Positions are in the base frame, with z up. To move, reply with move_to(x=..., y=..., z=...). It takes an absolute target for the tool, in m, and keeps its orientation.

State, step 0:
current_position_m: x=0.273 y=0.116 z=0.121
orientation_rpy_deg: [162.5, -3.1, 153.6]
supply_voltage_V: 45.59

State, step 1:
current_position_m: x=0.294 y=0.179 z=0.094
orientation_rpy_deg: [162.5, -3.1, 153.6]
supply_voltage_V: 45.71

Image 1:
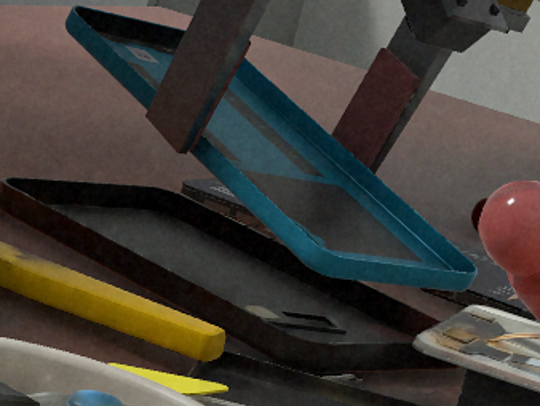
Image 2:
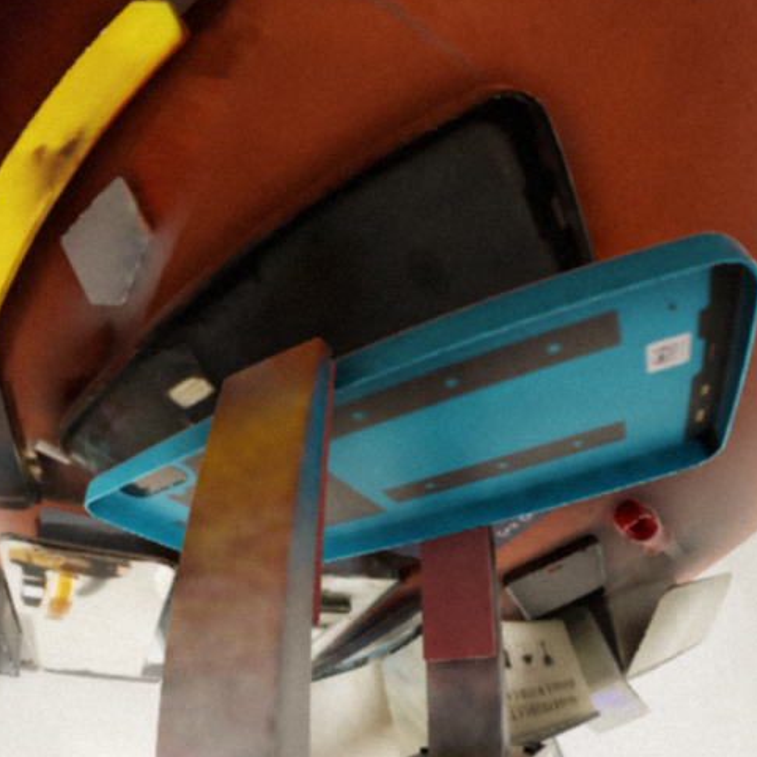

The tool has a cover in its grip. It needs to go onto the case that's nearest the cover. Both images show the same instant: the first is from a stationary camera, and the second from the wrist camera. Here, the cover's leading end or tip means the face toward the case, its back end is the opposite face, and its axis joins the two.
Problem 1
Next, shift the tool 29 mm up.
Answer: move_to(x=0.294, y=0.179, z=0.123)
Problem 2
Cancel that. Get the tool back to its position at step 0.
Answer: move_to(x=0.273, y=0.116, z=0.121)
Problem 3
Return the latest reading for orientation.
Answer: [162.5, -3.1, 153.6]
